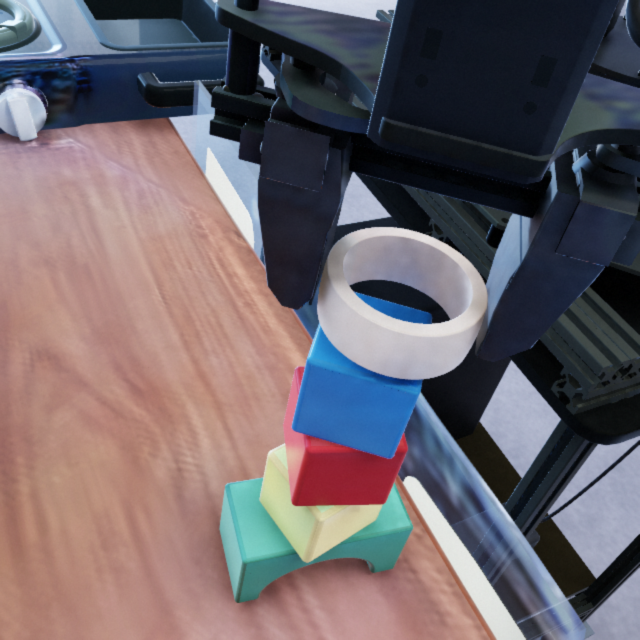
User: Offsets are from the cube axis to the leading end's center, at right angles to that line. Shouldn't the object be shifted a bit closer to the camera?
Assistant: Yes

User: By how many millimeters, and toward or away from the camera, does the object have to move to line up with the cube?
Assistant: 4.1 mm toward the camera.

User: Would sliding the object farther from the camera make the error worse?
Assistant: Yes

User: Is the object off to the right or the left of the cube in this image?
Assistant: The right

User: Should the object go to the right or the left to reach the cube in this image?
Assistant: The left
